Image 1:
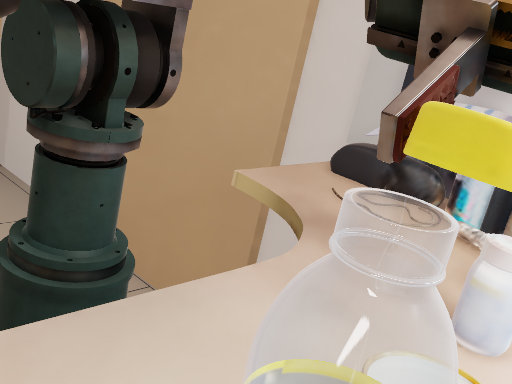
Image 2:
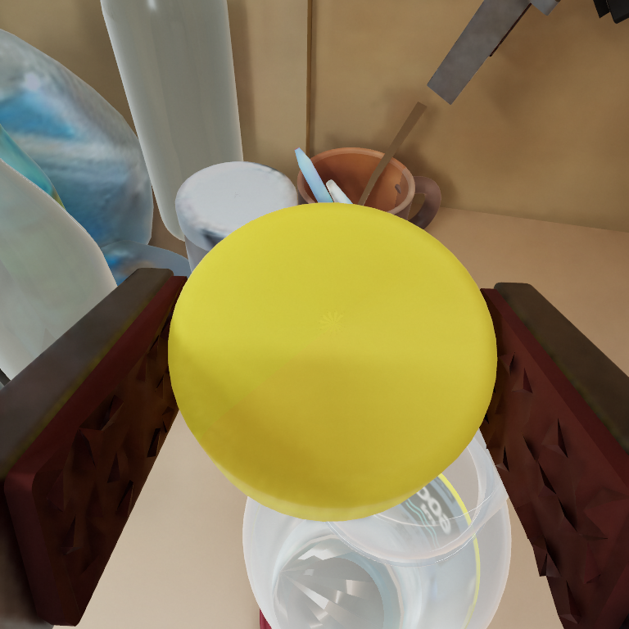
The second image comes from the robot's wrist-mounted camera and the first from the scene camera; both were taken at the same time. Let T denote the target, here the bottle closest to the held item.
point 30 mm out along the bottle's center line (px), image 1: [429, 118]
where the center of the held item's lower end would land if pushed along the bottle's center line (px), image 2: [323, 425]
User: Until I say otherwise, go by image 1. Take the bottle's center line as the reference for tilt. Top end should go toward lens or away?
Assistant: toward
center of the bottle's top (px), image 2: [413, 426]
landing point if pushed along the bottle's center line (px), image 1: [450, 228]
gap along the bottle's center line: 17.1 mm
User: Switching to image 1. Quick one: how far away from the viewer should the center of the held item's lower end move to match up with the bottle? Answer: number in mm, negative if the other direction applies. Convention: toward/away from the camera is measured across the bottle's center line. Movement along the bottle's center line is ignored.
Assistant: 3.8
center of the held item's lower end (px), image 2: [327, 374]
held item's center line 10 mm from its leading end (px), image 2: [330, 348]
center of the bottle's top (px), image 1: [401, 209]
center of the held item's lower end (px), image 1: [467, 175]
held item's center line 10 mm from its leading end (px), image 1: [480, 143]
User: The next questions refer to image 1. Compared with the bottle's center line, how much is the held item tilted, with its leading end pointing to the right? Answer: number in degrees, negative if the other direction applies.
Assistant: -3
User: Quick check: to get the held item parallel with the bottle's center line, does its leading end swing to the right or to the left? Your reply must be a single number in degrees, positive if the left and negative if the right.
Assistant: -3
